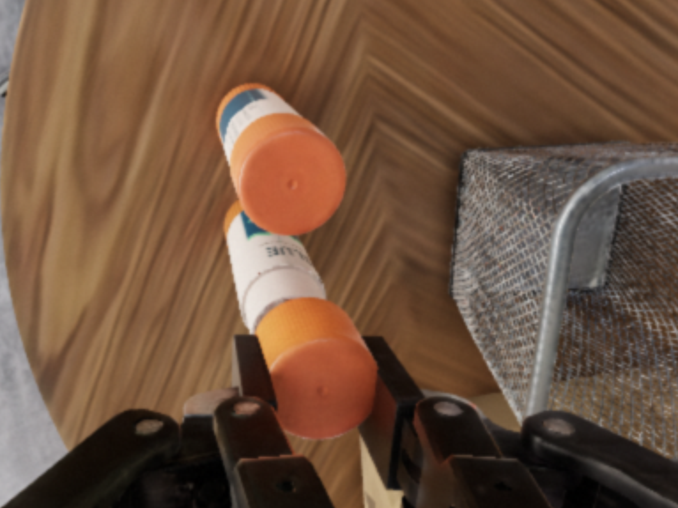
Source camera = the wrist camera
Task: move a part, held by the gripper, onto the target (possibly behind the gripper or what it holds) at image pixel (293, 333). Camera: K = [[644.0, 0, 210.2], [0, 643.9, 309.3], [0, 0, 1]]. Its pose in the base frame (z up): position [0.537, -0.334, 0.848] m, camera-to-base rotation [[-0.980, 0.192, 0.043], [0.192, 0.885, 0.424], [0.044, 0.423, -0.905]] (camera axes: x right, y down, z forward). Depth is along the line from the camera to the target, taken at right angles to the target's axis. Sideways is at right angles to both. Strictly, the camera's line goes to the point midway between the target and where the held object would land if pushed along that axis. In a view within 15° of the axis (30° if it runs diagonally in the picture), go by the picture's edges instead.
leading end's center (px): (304, 346)
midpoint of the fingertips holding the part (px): (305, 370)
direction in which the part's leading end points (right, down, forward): [-0.03, -0.37, 0.93]
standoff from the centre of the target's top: 13 mm
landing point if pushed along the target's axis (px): (296, 324)
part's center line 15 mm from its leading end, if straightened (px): (315, 375)
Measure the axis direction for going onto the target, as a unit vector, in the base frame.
[0.00, 0.00, -1.00]
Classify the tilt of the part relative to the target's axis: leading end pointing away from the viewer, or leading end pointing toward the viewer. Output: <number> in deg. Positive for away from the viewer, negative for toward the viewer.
3
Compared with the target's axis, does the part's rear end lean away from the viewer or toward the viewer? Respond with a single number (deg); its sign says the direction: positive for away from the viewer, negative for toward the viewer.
-3
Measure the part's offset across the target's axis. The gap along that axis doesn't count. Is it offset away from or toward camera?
Toward
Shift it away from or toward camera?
Away
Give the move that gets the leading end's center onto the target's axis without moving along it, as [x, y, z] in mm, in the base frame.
[1.2, 2.7, 0.0]
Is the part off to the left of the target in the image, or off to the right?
It's off to the right.
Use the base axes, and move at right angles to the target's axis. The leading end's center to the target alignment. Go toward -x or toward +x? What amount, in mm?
1 mm +x
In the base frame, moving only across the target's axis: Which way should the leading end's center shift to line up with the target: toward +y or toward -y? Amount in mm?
3 mm +y
